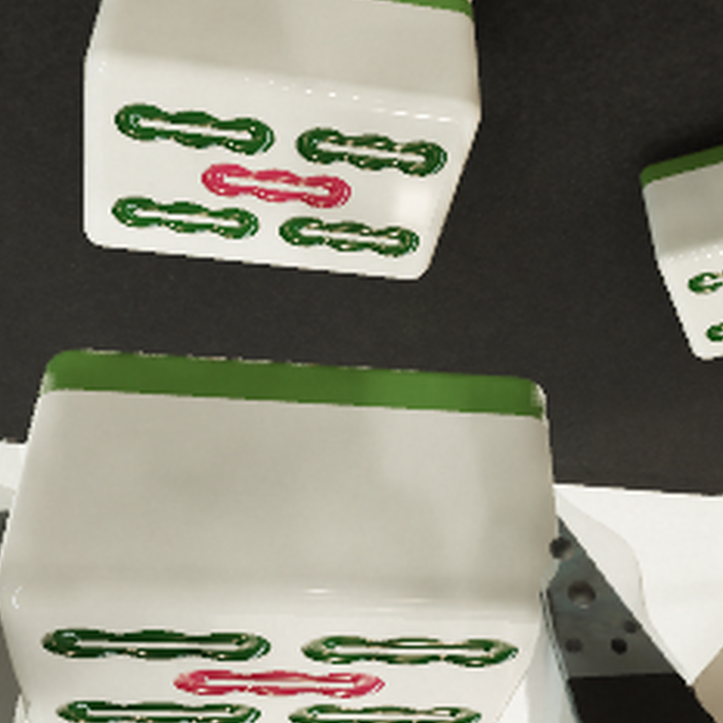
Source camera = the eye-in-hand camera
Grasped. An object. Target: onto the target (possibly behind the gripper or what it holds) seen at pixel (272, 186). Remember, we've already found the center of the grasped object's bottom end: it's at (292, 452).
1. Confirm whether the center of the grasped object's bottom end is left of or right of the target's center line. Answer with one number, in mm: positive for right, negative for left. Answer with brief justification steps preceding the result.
Leading end at (292, 452), target at (272, 186)
Gap along the axis ≈ 34.9 mm
Pushed straight on, it lands at (308, 186)
Its miss has a component of 36.8 px right
Scale that way ≈ 8.49 px/mm
Offset = 36.8 / 8.49 = 4.3 mm
Answer: 4.3

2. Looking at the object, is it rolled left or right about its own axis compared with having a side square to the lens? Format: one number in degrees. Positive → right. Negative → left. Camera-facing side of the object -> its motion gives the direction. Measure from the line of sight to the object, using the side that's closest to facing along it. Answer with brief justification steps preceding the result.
Across its leading end, its midline runs from (59, 440) to (511, 463)
Square to the camera, that would run from (60, 445) to (512, 459)
So it's rolled about 2° right
Answer: 2

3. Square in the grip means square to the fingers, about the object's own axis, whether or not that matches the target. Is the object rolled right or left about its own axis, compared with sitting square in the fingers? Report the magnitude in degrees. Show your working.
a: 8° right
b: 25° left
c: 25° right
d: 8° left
Across its leading end, its midline runs from (59, 440) to (511, 463)
Square in the fingers, that would run from (63, 457) to (515, 447)
So it's rolled about 8° right
Answer: a

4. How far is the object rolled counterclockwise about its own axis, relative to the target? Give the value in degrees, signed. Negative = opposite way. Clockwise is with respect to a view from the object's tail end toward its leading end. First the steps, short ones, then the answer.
Across its leading end, its midline runs from (59, 440) to (511, 463)
Matched to the target, that would run from (58, 431) to (507, 472)
So it's rolled about 4° counterclockwise
Answer: 4

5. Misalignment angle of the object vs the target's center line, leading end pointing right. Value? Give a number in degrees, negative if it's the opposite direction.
0

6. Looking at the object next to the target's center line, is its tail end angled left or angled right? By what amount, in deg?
0°
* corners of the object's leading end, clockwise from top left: (45, 341), (549, 373), (480, 537), (70, 521)
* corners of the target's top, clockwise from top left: (86, 56), (484, 118), (418, 289), (79, 248)
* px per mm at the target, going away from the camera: 5.6
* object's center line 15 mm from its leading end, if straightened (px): (282, 605)
